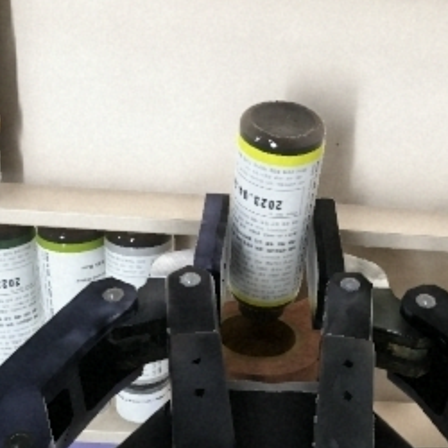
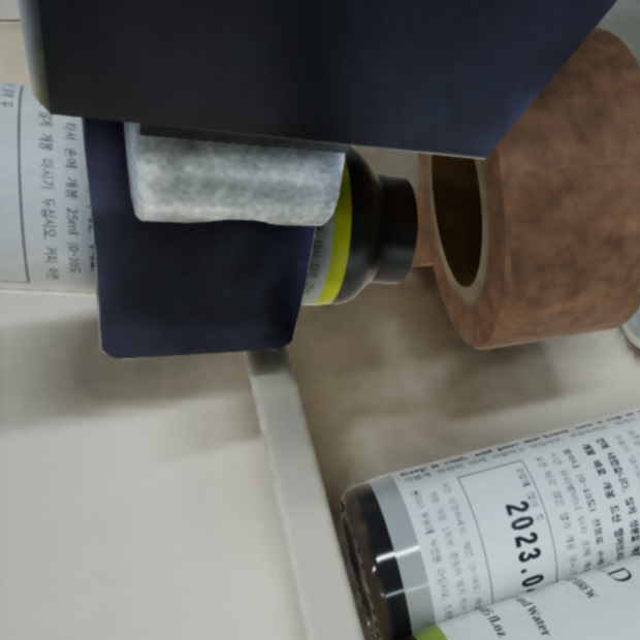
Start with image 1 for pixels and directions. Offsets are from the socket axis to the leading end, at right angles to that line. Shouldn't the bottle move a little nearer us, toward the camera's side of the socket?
Yes
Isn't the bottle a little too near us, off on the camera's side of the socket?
No
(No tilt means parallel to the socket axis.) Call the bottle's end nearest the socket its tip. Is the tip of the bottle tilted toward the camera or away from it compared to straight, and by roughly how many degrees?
Away from the camera, 15.0°
